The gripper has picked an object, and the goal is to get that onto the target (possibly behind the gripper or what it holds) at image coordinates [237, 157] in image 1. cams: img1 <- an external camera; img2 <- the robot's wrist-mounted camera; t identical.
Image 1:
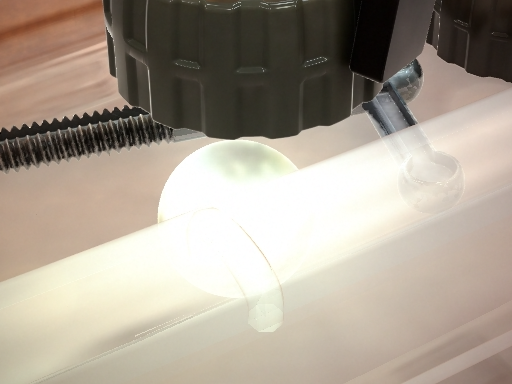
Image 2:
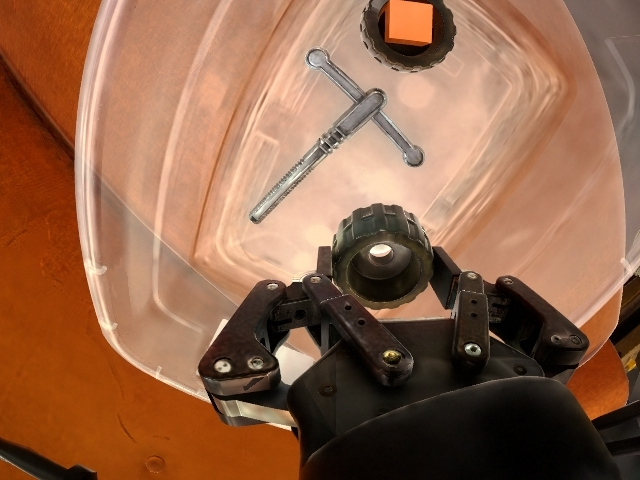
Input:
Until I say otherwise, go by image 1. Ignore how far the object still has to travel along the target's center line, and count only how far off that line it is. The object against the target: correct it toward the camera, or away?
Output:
toward the camera

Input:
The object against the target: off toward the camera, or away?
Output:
away

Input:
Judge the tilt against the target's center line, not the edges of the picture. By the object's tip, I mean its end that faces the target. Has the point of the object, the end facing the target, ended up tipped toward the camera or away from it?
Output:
Toward the camera

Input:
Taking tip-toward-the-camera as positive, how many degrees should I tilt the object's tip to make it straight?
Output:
-2 degrees

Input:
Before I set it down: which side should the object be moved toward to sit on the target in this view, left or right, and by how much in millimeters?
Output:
Left, 2.7 millimeters

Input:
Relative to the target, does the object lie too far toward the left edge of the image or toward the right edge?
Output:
It lies too far toward the right edge.
